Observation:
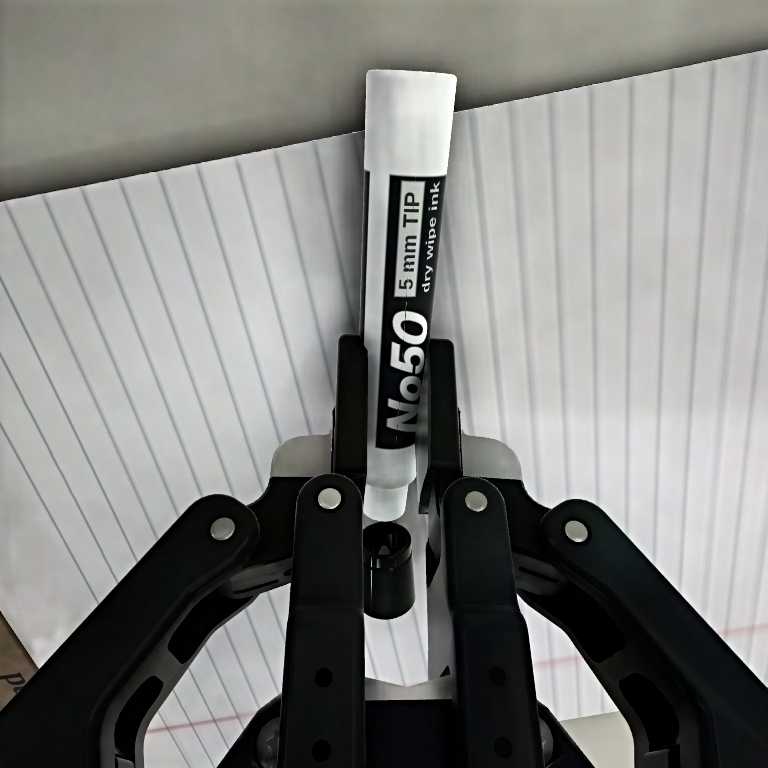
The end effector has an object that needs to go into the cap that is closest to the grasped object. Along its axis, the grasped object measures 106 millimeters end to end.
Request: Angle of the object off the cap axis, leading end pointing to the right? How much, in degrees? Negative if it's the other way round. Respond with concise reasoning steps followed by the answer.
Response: Leading end at x=383, y=507
50 mm back along its center line: x=394, y=339
If it were straight, that would be at x=378, y=339
The difference has a component of 16.2 px to the right
At about 4.2 px/mm, that's 16.2 / 4.2 = 3.9 mm
Its tail end leans asin(3.9 / 50) = 4° that way, so its leading end points to the left
Answer: -4
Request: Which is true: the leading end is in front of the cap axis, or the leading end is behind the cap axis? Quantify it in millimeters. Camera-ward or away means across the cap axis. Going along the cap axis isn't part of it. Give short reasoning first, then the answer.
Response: Leading end at x=383, y=507, cap at x=384, y=538
Gap along the axis ≈ 10.9 mm
Pushed straight in, it lands at x=384, y=537
Its miss has a component of 0.9 px away from the viewer
Scale that way ≈ 2.4 px/mm
Offset = 0.9 / 2.4 = 0.4 mm
Answer: Behind, 0.4 mm
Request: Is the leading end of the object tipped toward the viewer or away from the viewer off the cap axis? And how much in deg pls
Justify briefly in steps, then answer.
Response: Leading end at x=383, y=507
50 mm back along its center line: x=394, y=339
If it were straight, that would be at x=378, y=339
The difference has a component of 0.5 px toward the viewer
At about 1.57 px/mm, that's 0.5 / 1.57 = 0.3 mm
Its tail end leans asin(0.3 / 50) = 0° that way
Answer: 0°
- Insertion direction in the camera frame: [0.02, 0.90, 0.44]
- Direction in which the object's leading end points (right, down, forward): [-0.05, 0.89, 0.45]
